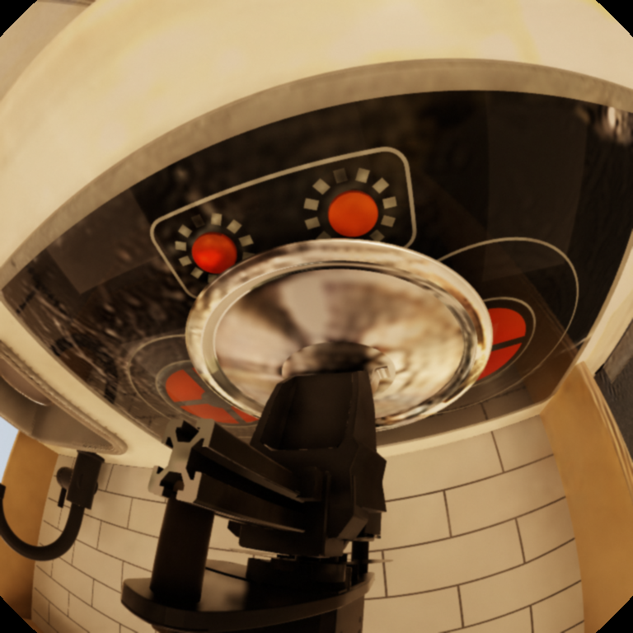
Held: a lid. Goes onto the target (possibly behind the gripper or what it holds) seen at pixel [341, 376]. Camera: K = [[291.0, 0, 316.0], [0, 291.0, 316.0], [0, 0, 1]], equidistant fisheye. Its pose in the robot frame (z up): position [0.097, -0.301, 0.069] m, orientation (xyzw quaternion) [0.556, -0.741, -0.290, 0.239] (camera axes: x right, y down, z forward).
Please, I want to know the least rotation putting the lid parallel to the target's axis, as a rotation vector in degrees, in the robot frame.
[5, 0, 0]
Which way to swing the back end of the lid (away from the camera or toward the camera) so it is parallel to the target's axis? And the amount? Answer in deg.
Toward, 1°
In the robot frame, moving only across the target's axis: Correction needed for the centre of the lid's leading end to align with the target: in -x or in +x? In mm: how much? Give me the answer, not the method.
-x, 18 mm
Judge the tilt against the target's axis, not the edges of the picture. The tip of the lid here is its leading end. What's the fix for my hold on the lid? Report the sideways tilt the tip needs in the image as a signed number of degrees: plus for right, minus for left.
-5°
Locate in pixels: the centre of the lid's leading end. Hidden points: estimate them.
(339, 369)
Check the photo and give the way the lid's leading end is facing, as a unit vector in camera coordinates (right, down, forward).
[0.06, -0.71, 0.70]
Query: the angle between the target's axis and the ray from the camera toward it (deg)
56°
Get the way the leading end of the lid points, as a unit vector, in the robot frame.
[0.00, -0.10, -1.00]
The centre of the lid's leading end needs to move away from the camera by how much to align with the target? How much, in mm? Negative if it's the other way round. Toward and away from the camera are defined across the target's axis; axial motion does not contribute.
18
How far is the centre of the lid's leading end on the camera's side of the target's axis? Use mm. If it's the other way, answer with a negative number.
18
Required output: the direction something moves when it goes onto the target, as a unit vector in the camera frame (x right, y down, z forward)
[-0.03, -0.70, 0.72]
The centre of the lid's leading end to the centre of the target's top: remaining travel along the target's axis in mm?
9 mm
